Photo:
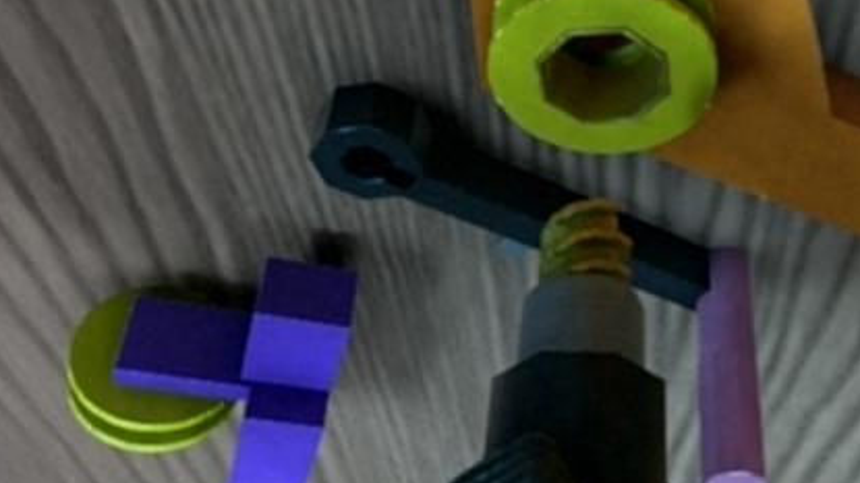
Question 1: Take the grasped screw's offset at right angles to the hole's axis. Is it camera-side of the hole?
No.
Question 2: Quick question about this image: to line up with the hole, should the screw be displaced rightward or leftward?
It should be displaced rightward.
